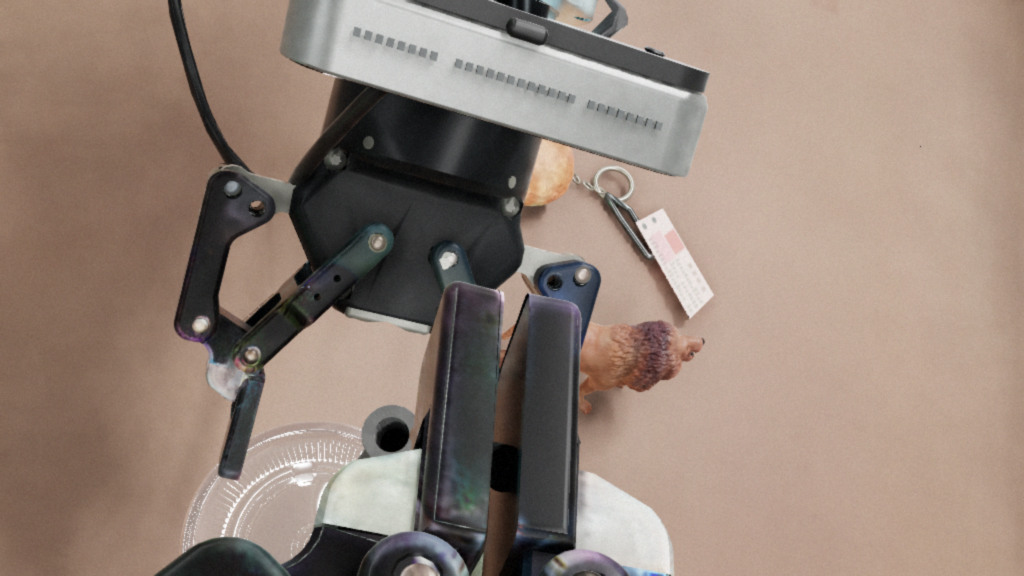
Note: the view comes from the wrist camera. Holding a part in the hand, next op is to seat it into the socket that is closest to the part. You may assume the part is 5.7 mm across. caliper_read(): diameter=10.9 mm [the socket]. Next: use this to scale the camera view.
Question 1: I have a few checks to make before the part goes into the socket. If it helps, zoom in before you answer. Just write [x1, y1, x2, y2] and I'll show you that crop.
[370, 390, 530, 550]
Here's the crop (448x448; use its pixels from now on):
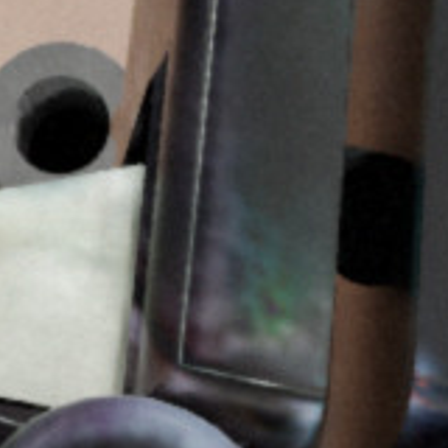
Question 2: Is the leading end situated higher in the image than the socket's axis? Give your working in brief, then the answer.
Leading end at [138, 126], socket at [60, 124]
Gap along the axis ≈ 29.9 mm
Pushed straight in, it lands at [145, 154]
Its miss has a component of 28.8 px toward the bottom of the picture
Scale that way ≈ 9.07 px/mm
Offset = 28.8 / 9.07 = 3.2 mm
Final answer: no
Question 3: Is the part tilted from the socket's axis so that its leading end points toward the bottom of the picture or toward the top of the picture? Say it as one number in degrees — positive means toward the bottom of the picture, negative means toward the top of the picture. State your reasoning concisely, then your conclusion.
Leading end at [138, 126]
50 mm back along its center line: [171, 139]
If it were straight, that would be at [124, 67]
The difference has a component of 70.8 px toward the bottom of the picture
At about 11.69 px/mm, that's 70.8 / 11.69 = 6.1 mm
Its tail end leans asin(6.1 / 50) = 7° that way, so its leading end points toward the top of the picture
Final answer: -7
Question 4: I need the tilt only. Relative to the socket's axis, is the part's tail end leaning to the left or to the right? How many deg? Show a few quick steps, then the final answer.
Leading end at [138, 126]
50 mm back along its center line: [171, 139]
If it were straight, that would be at [124, 67]
The difference has a component of 48.0 px to the right
At about 11.7 px/mm, that's 48.0 / 11.7 = 4.1 mm
Its tail end leans asin(4.1 / 50) = 5° that way, so its leading end points to the left
Final answer: right, 5°
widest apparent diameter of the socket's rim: 101 px
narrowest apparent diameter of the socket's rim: 97 px
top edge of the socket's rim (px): [61, 75]
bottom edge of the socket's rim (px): [59, 174]
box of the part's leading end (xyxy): [110, 98, 167, 155]
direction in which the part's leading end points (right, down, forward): [-0.14, 0.11, 0.98]
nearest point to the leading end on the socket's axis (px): [46, 94]
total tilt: 8°
